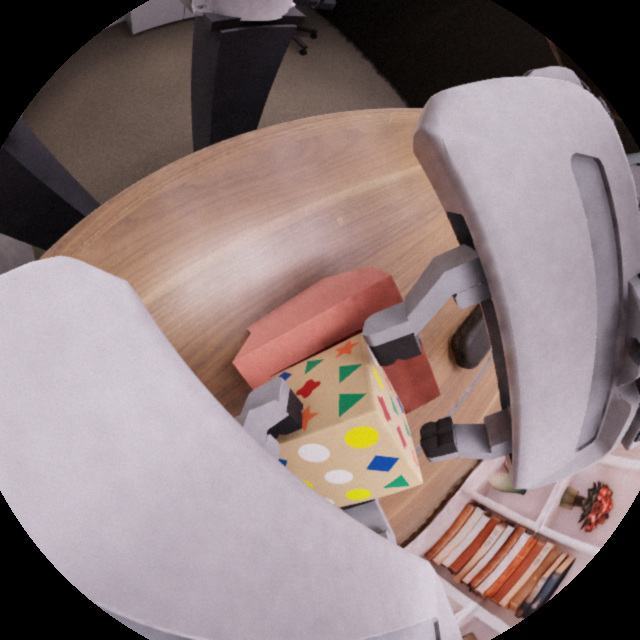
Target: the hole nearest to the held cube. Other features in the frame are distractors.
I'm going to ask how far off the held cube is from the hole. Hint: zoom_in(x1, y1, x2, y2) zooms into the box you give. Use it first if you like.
zoom_in(150, 250, 410, 510)
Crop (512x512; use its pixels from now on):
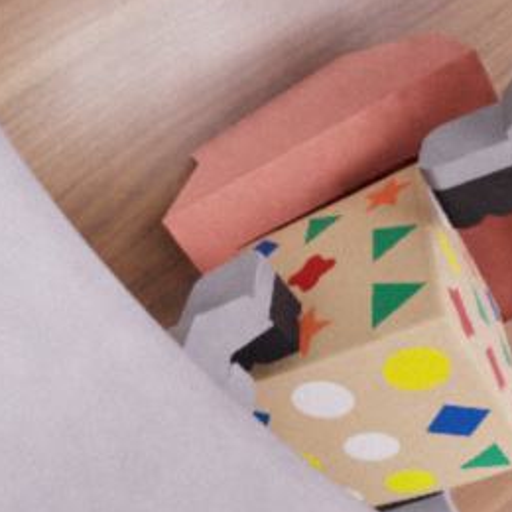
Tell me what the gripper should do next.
Tilt the held cube's tail end 6° to the right and 4° toward the viewer, pivoting on its leading end. Shift the held cube 2.5 mm away from the viewer. Then guide it straight in.
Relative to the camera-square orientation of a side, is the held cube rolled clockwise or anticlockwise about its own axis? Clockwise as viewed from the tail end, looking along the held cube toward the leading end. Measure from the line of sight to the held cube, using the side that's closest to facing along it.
Anticlockwise
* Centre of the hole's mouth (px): (371, 278)
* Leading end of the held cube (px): (373, 280)
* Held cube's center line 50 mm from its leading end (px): (372, 422)
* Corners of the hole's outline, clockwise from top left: (236, 247), (416, 154), (492, 300), (335, 372)
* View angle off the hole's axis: 34°
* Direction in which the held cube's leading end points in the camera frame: [0.07, -0.38, 0.92]
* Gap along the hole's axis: 4.5 mm
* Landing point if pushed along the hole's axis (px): (372, 271)
